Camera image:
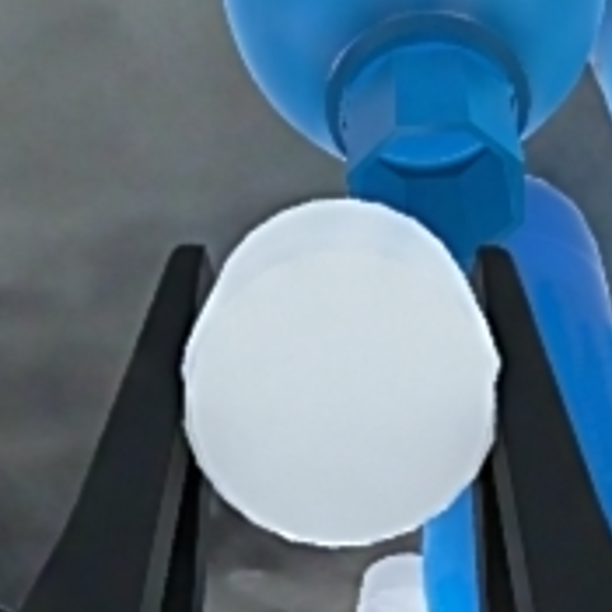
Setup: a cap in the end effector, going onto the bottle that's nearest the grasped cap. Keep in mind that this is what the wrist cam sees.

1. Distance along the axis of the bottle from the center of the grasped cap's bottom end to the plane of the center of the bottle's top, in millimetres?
27.3 mm
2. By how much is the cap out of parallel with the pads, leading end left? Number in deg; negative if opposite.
1
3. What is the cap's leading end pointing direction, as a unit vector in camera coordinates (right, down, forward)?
[-0.02, -0.11, 0.99]
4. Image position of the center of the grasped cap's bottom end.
[340, 331]
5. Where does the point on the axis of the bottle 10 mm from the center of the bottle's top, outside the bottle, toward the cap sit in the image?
[441, 243]
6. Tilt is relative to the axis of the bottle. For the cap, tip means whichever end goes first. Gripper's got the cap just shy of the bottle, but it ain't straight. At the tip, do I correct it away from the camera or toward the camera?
Toward
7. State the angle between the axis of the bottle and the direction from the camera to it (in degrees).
35°
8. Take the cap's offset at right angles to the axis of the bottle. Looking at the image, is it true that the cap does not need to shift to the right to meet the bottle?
No
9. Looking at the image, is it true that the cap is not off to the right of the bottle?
Yes
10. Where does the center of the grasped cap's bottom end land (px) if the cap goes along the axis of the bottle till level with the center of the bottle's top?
[343, 196]
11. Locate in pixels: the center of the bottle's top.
[436, 198]
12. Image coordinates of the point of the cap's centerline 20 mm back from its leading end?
[341, 386]
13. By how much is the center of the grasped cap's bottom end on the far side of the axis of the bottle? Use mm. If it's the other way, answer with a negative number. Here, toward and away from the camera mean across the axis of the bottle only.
-1.0
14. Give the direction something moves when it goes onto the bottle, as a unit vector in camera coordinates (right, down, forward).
[0.00, -0.53, 0.85]
